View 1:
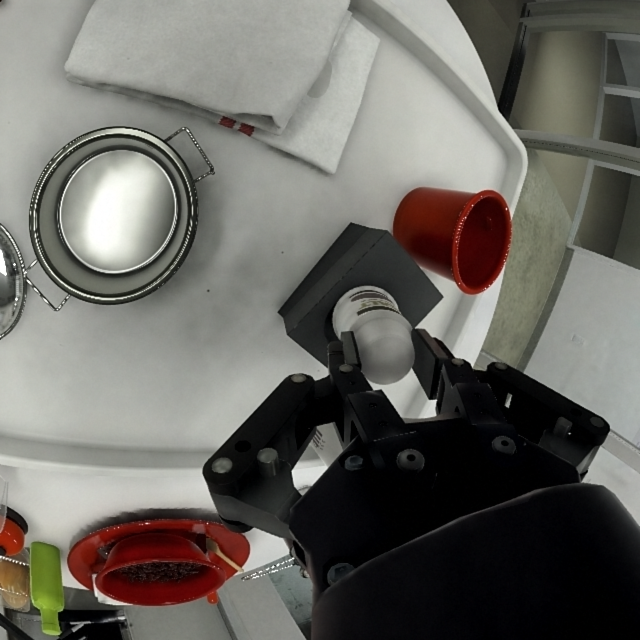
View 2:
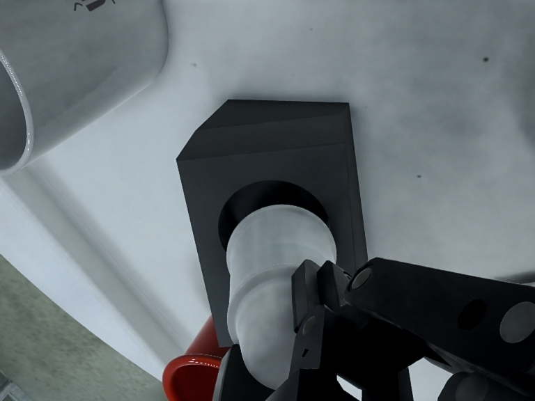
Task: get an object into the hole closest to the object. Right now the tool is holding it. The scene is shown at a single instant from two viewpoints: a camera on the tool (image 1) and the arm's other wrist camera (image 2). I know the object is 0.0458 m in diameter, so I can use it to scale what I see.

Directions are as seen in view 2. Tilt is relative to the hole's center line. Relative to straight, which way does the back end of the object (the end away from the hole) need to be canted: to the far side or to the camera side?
Far side
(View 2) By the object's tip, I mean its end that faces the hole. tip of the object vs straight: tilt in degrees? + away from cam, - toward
+7°
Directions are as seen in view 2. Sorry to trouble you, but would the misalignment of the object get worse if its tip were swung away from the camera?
Yes
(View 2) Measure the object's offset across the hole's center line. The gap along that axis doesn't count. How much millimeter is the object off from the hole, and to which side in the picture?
5 mm to the right
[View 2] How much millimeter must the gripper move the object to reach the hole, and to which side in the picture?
5 mm to the left
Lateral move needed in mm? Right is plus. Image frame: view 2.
-5 mm
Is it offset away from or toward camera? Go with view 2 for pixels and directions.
Away
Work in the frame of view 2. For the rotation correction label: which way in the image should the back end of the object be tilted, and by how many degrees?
Left, 5°
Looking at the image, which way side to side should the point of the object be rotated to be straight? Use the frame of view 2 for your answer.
Right
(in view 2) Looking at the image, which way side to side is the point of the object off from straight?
Left
